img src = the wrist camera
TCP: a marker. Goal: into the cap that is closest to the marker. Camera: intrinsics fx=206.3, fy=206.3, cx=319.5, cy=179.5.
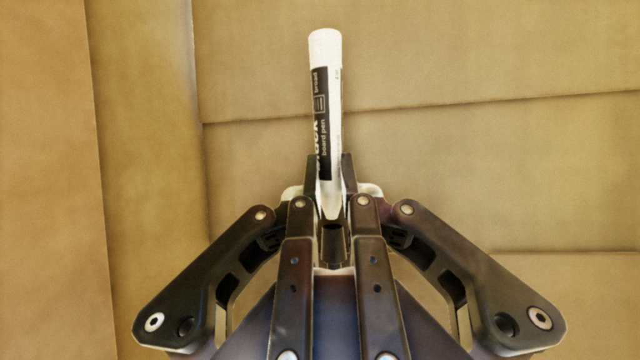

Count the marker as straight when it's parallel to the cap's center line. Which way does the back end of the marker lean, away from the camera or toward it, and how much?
Toward the camera, 12 degrees.
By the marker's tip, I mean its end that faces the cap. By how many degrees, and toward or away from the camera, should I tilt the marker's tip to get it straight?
12 degrees, toward the camera.
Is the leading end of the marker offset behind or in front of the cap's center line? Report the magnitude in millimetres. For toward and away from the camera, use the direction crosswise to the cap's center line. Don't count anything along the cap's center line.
Unclear from this view: probably between 8.0 mm in front and 3.0 mm behind. A closer look or another angle would help.
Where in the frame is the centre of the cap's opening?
(332, 226)
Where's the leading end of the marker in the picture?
(331, 217)
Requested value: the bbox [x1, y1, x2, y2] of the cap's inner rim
[322, 224, 342, 229]
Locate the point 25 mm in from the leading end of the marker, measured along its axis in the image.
(330, 182)
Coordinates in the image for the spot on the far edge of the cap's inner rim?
(332, 224)
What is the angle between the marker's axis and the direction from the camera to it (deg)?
65
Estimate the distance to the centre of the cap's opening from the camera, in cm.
15.0 cm
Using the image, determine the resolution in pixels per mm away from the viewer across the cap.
0.4
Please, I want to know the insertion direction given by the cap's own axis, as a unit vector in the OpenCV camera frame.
[0.04, 1.00, 0.04]
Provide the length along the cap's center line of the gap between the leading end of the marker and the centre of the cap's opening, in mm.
7.6
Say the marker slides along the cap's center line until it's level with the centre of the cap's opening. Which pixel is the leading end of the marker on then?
(332, 228)
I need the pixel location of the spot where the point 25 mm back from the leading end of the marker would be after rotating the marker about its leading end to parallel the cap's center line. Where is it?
(330, 181)
